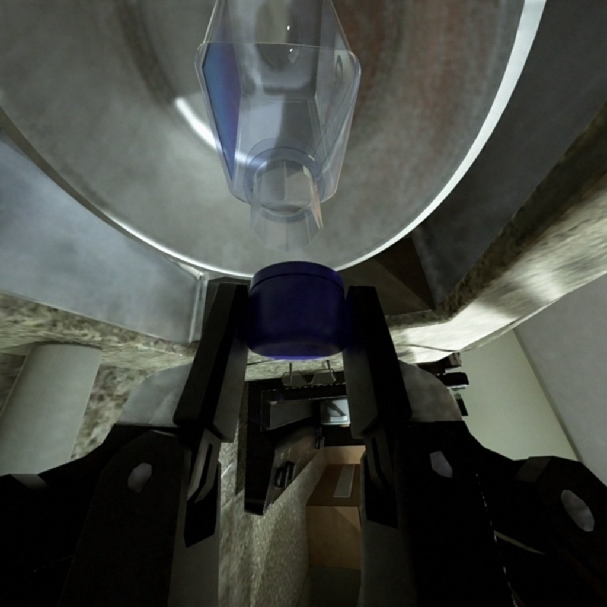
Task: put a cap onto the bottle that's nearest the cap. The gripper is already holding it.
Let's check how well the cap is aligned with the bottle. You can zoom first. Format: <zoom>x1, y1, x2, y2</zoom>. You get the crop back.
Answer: <zoom>200, 190, 410, 400</zoom>
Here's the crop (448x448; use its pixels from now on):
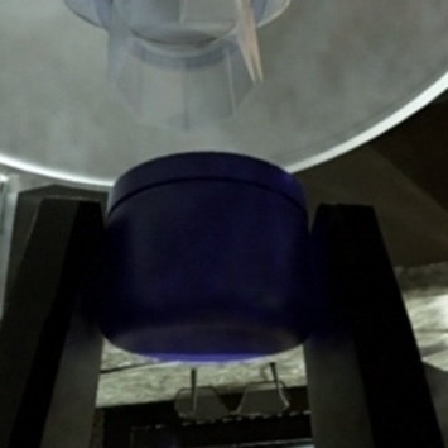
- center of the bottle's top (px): [185, 85]
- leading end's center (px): [207, 210]
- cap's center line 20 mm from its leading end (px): [207, 332]
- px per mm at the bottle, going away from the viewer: 4.3
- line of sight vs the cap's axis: 61°
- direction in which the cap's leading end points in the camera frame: [-0.01, -0.90, 0.43]
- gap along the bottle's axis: 20.7 mm
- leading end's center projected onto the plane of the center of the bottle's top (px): [201, 109]
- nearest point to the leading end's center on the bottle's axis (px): [191, 190]

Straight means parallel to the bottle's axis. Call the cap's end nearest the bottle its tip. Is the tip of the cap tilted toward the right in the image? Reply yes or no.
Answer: yes

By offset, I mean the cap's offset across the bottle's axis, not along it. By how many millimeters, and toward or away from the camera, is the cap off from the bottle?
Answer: 6.3 mm away from the camera.

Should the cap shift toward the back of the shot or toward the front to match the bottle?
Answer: Toward the front

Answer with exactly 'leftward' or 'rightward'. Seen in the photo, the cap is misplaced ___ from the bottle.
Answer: rightward
